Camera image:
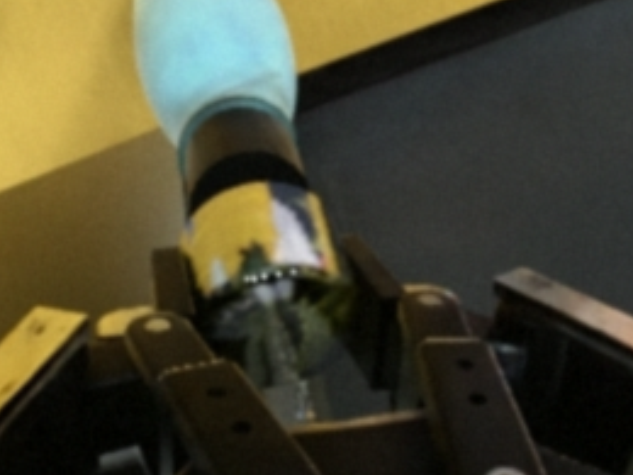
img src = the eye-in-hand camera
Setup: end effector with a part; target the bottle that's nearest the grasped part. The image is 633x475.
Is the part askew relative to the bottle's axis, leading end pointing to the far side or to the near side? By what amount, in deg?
Near side, 6°
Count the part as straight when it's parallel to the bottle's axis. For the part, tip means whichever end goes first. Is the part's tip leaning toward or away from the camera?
It's leaning toward the camera.
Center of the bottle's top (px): [250, 206]
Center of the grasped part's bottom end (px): [258, 245]
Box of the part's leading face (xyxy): [179, 181, 335, 301]
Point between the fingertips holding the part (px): [257, 276]
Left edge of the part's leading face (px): [181, 262]
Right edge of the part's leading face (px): [335, 228]
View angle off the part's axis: 42°
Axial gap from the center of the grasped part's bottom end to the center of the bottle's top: 21.3 mm
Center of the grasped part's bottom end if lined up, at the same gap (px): [260, 252]
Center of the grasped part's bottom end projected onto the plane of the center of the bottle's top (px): [248, 200]
